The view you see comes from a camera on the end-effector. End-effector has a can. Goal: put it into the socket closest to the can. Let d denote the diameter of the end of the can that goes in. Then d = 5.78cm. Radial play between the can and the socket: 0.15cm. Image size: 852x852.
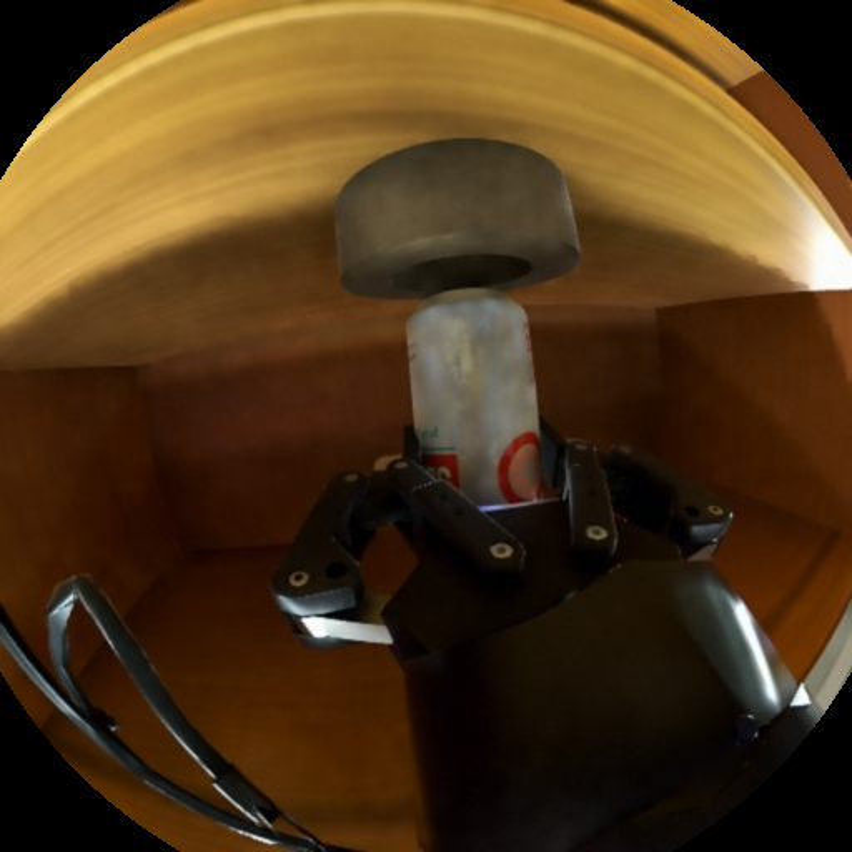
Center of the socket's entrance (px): (461, 275)
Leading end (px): (464, 305)
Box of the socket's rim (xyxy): [390, 254, 532, 291]
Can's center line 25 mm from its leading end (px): (470, 355)
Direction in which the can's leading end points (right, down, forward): [-0.09, -1.00, -0.01]
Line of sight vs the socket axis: 76 degrees
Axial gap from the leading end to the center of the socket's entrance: 9.9 mm
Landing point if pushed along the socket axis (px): (462, 285)
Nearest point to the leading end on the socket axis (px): (464, 297)
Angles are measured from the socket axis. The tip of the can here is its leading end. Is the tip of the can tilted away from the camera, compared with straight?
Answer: Yes
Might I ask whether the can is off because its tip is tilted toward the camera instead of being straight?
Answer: No
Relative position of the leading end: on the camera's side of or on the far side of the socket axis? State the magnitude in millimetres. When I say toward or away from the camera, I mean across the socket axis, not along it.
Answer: Unclear from this view: probably between 14.0 mm to the far side and 28.0 mm to the far side. A closer look or another angle would help.
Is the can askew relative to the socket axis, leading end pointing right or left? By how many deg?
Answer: 0 degrees
